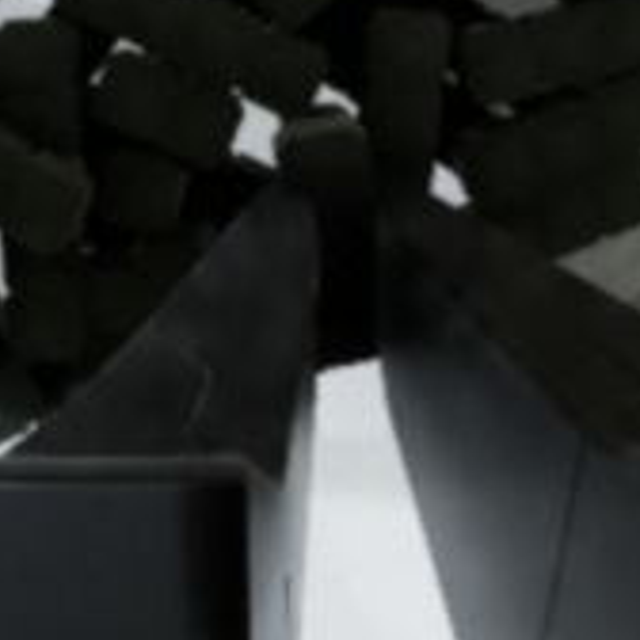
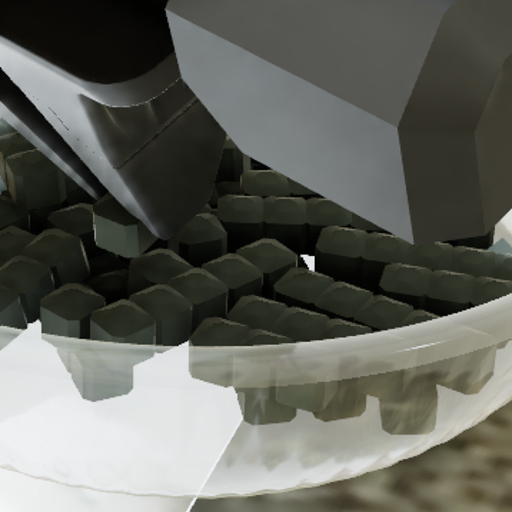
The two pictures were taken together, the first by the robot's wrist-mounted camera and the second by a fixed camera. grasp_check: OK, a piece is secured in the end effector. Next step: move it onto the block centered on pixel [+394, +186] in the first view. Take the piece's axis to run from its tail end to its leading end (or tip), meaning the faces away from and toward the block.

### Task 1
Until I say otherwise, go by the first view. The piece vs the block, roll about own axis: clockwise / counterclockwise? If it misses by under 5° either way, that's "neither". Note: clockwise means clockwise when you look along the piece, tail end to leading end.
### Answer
Counterclockwise
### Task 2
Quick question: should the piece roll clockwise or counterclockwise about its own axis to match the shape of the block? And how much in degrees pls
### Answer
18.0° clockwise
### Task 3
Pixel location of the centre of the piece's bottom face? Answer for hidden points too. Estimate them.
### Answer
(333, 230)
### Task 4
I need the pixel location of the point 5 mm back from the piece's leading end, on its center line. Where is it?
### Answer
(338, 247)
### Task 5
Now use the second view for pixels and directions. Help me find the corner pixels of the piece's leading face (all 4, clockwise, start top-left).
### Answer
(89, 243), (173, 166), (216, 183), (134, 261)
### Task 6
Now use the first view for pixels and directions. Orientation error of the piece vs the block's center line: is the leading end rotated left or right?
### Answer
Left
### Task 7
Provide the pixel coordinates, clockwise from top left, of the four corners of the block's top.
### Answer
(375, 5), (456, 14), (410, 357), (331, 350)
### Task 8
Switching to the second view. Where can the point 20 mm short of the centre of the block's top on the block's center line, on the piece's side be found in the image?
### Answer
(198, 176)
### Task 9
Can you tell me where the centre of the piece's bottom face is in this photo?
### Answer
(154, 212)
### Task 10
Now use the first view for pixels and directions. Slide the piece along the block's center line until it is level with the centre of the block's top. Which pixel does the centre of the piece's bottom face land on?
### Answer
(325, 209)
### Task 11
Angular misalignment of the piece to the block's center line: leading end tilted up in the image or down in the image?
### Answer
Up
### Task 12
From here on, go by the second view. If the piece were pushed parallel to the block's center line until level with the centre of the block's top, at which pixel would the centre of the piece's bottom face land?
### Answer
(153, 268)
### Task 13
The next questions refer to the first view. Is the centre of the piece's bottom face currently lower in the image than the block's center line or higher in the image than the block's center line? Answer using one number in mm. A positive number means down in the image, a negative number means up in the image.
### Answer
2.4
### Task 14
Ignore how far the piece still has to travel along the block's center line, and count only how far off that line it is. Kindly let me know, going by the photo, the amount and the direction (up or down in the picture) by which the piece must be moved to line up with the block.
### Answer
Up, 2.4 mm
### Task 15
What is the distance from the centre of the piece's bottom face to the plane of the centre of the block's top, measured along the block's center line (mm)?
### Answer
10.9
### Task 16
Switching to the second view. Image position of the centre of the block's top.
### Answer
(196, 281)
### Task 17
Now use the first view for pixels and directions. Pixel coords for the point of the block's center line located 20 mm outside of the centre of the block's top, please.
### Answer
(423, 224)
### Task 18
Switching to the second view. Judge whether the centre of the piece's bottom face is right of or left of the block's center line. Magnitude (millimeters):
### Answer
6.9 mm left
